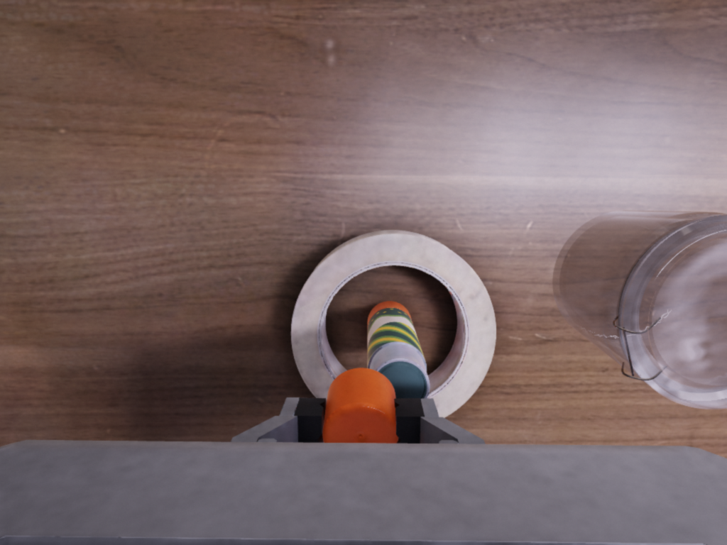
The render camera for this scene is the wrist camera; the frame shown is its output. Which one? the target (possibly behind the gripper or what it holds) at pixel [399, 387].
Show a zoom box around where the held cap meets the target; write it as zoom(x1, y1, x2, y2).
zoom(280, 290, 500, 510)
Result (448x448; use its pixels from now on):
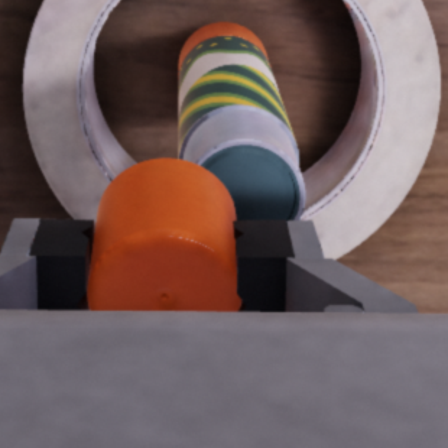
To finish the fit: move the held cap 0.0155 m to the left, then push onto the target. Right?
No. That move goes the wrong way. Tilt the held cap's tail end 8.3 degrees nearer to the camera, pivoting on its leading end. Move the held cap 0.0155 m to the right. Then slide it straight on.
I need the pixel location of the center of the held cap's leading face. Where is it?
(166, 219)
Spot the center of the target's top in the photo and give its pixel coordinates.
(244, 198)
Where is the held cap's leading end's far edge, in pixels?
(171, 278)
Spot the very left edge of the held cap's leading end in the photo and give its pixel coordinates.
(97, 223)
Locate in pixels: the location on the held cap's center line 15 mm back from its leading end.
(165, 266)
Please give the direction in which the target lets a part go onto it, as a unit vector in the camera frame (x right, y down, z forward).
[0.01, -0.17, 0.99]
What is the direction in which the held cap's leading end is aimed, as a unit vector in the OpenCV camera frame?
[0.01, -0.31, 0.95]
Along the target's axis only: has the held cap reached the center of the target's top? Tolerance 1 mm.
no
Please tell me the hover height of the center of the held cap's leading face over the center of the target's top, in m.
0.0077 m
